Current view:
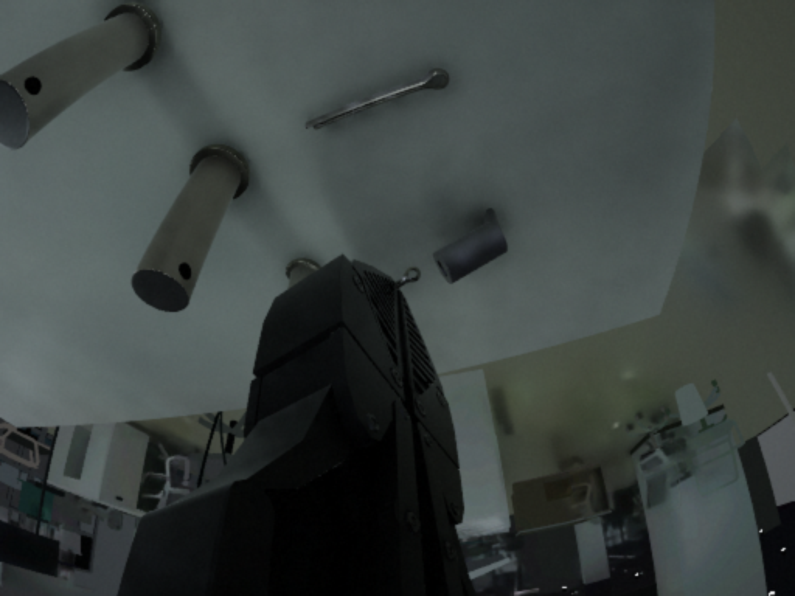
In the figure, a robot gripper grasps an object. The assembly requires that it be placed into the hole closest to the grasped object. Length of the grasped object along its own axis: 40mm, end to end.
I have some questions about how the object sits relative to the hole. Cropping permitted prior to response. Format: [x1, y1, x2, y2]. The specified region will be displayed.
[340, 180, 500, 340]
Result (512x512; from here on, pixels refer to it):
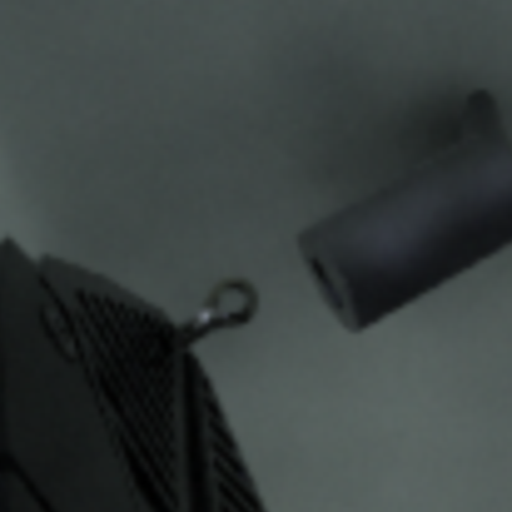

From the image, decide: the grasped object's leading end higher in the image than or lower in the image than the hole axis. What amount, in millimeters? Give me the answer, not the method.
Higher, 4.1 mm

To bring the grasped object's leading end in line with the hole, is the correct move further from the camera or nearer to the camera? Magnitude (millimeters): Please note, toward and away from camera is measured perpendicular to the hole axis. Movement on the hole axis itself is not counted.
Hard to tell from this view: somewhere between 2.0 mm nearer and 11.0 mm further. I'd look again from closer, or from another side.

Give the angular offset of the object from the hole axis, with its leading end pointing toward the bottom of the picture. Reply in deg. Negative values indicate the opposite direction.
-5

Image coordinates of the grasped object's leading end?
[254, 286]

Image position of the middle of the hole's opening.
[326, 282]

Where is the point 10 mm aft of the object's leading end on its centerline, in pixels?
[190, 331]

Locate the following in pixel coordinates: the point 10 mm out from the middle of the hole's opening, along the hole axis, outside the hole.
[260, 320]

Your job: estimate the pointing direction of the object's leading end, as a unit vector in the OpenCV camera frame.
[0.82, -0.57, 0.04]

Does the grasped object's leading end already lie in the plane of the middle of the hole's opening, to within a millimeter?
No

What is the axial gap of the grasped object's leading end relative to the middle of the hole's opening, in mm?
8.6 mm

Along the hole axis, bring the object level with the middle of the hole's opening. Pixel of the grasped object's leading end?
[311, 254]

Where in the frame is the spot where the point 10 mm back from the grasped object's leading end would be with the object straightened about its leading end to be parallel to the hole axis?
[186, 325]

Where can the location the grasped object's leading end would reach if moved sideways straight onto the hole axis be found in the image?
[269, 315]

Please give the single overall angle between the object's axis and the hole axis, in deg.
5 degrees
